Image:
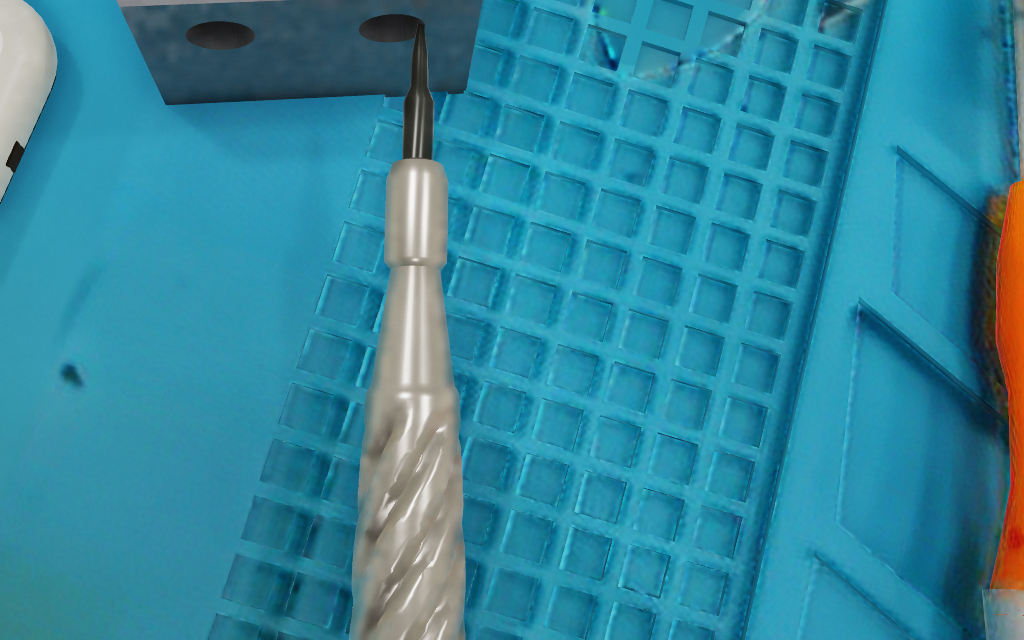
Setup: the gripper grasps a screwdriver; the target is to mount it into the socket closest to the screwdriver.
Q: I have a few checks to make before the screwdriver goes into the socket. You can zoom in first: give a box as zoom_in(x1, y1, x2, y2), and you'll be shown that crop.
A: zoom_in(230, 0, 560, 330)
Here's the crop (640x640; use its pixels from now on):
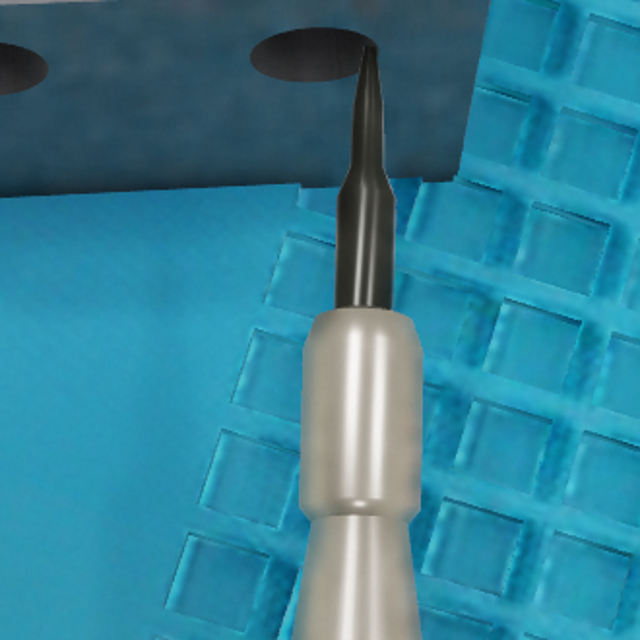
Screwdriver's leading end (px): (369, 47)
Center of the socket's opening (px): (314, 55)
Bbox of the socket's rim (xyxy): [249, 27, 379, 82]
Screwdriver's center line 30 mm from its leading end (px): (359, 508)
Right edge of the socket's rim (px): (379, 51)
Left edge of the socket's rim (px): (249, 59)
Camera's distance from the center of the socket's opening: 16.0 cm
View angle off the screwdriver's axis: 69 deg
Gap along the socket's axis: 0.0011 m
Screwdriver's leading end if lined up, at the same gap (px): (315, 71)
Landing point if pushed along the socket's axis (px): (368, 31)
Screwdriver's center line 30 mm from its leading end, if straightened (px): (408, 501)

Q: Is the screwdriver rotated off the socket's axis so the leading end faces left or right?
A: Right

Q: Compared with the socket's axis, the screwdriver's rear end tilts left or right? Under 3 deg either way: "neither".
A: Left

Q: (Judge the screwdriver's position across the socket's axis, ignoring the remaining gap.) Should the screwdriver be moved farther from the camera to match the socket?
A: Yes

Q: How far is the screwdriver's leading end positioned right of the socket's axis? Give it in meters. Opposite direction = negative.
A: 0.0036

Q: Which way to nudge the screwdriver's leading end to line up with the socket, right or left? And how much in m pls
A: Left, 0.0036 m

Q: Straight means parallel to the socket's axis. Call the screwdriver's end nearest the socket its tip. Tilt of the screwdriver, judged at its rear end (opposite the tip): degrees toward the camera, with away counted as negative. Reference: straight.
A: -3°

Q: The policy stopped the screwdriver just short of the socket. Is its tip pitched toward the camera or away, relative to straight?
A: Its tip is pitched toward the camera.
